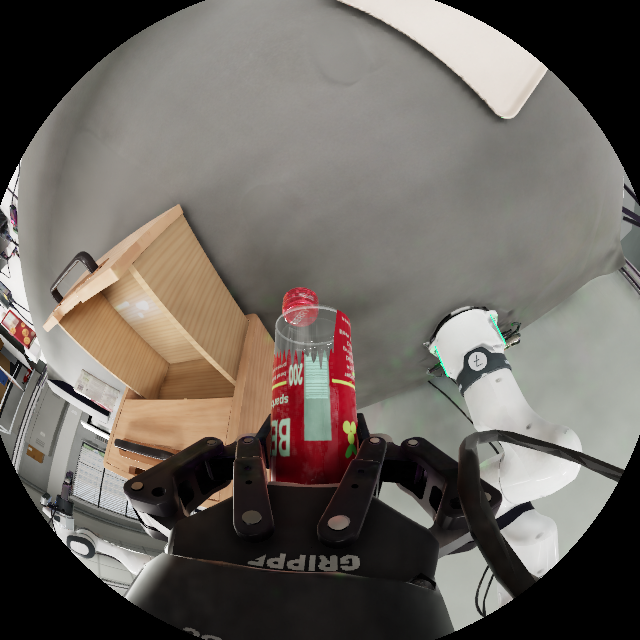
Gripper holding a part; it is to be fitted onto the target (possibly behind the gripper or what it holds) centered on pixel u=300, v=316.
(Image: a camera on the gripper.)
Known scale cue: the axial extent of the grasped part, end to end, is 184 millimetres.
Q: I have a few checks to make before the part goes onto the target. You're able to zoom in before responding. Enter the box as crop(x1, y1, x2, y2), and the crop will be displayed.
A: crop(200, 280, 380, 460)
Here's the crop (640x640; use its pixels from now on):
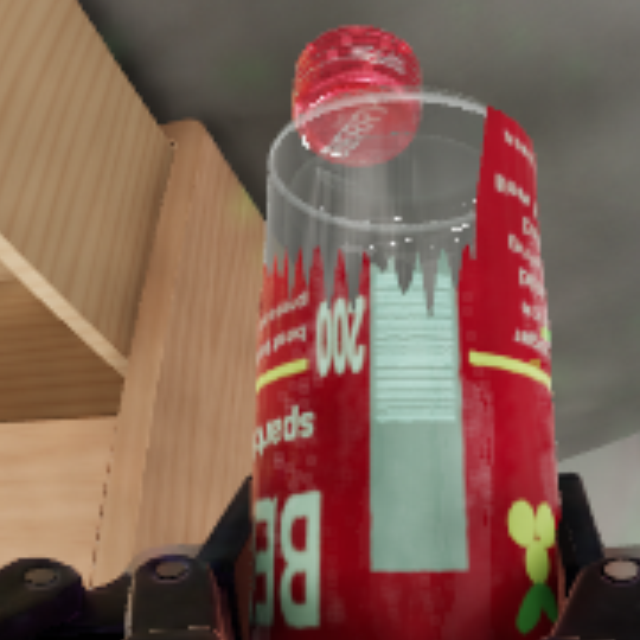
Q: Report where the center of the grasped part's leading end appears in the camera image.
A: (400,152)
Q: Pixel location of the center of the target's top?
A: (356,129)
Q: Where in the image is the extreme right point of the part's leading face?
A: (520,154)
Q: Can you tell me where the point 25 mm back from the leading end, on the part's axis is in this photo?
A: (401,263)
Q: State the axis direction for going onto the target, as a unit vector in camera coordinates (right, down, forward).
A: [-0.03, -0.72, 0.69]
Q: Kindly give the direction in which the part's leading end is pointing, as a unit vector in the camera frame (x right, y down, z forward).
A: [-0.02, -0.84, 0.54]
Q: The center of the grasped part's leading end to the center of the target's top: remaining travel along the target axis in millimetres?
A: 7 mm
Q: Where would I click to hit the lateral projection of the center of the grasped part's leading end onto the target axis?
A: (355,151)
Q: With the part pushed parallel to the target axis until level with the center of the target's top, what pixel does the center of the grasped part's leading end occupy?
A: (400,130)
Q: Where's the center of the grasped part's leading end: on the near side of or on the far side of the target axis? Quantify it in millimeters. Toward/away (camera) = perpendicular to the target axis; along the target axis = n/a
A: 0 mm
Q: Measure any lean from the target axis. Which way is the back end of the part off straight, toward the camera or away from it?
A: Away from the camera, by 11°.
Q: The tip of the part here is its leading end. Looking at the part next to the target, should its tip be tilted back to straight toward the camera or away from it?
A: Its tip should be tilted back away from the camera.
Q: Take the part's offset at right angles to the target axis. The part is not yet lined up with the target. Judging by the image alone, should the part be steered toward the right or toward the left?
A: Toward the left
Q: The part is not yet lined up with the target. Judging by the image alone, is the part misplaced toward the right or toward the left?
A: Toward the right
